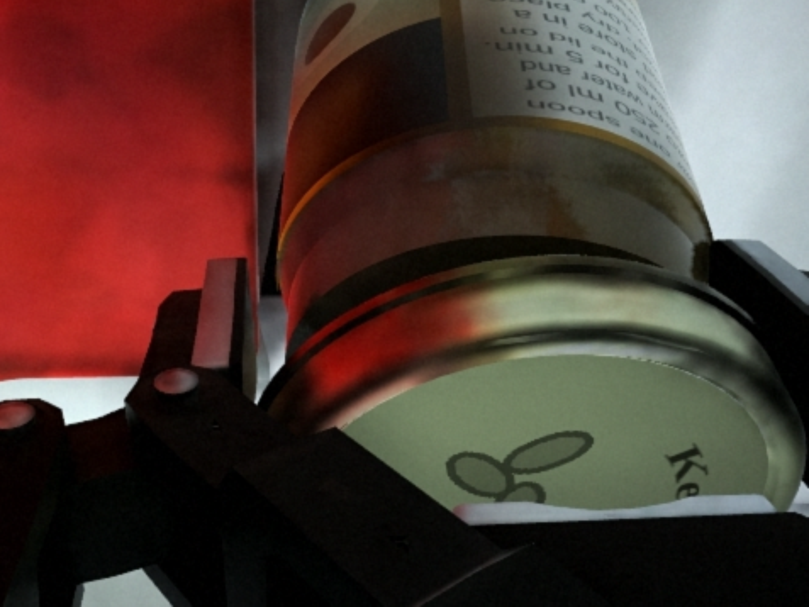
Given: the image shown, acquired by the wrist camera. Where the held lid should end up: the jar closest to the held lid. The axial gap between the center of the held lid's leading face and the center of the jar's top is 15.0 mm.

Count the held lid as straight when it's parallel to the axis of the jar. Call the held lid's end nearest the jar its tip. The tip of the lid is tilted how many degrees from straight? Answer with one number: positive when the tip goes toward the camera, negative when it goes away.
-5°
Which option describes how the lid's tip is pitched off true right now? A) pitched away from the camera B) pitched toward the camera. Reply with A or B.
A
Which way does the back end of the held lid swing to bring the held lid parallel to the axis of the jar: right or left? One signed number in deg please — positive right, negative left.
-7
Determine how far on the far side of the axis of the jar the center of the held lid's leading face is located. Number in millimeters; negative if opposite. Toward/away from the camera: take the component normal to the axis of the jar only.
-4.9
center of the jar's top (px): (497, 377)
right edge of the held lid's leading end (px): (780, 406)
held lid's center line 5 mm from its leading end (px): (515, 476)
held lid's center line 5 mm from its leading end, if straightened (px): (511, 478)
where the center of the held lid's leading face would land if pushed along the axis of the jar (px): (498, 359)
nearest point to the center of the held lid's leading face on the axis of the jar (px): (506, 463)
